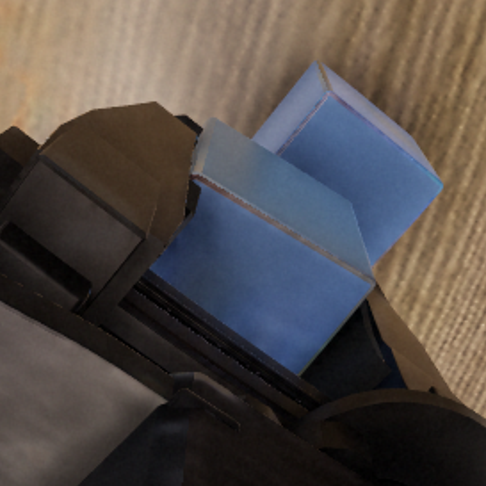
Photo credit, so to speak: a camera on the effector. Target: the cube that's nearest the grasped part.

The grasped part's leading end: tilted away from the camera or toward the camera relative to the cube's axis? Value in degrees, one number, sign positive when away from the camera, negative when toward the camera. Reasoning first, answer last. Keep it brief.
Leading end at x=235, y=224
20 mm back along its center line: x=230, y=277
If it were straight, that would be at x=230, y=281
The difference has a component of 3.9 px toward the camera
At about 5.86 px/mm, that's 3.9 / 5.86 = 0.7 mm
Its tail end leans asin(0.7 / 20) = 2° that way, so its leading end points away from the camera
Answer: +2
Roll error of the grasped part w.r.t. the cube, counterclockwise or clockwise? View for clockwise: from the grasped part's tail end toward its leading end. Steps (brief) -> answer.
Across its leading end, its midline runs from x=162, y=180 to x=305, y=265
Matched to the cube, that would run from x=166, y=175 to x=301, y=270
So it's rolled about 5° counterclockwise
Answer: counterclockwise
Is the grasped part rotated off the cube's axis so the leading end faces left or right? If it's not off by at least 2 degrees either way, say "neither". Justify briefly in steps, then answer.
Leading end at x=235, y=224
20 mm back along its center line: x=230, y=277
If it were straight, that would be at x=230, y=281
The difference has a component of 0.5 px right
At about 6.73 px/mm, that's 0.5 / 6.73 = 0.1 mm
Its tail end leans asin(0.1 / 20) = 0° that way
Answer: neither
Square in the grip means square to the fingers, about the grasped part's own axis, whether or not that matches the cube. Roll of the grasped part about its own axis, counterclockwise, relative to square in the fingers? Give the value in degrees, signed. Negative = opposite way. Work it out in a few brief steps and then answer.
Across its leading end, its midline runs from x=162, y=180 to x=305, y=265
Square in the fingers, that would run from x=168, y=172 to x=299, y=273
So it's rolled about 7° counterclockwise
Answer: +7
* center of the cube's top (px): x=337, y=202
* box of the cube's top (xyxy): [221, 88, 451, 302]
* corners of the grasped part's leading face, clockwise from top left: x=207, y=111, x=353, y=202, x=261, y=323, x=123, y=244
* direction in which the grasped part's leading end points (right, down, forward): [0.06, -0.36, 0.93]
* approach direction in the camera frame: [0.06, -0.39, 0.92]
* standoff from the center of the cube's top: 5.1 mm
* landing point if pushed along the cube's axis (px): x=237, y=212
